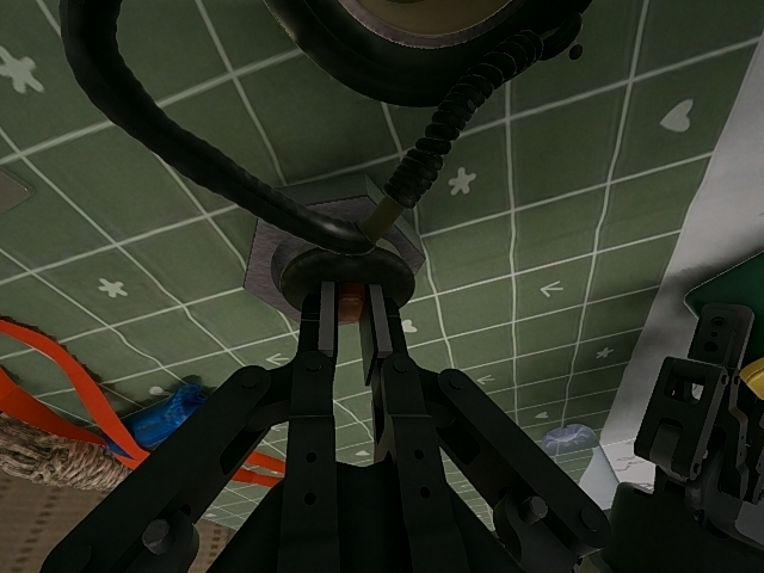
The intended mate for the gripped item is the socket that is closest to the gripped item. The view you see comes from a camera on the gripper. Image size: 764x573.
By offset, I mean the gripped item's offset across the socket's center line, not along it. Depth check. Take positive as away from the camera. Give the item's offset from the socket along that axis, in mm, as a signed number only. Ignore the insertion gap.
-10.8
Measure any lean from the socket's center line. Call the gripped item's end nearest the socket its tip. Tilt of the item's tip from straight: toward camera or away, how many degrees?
Toward, 13°
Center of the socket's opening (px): (333, 274)
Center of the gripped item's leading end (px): (348, 266)
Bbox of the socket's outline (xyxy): [270, 222, 393, 314]
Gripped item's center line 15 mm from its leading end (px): (348, 293)
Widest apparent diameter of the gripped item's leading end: 107 px
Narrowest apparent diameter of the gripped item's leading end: 64 px
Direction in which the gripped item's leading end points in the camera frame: [-0.06, -0.84, 0.55]
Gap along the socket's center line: 6.8 mm
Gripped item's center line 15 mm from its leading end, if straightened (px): (349, 288)
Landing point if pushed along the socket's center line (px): (348, 256)
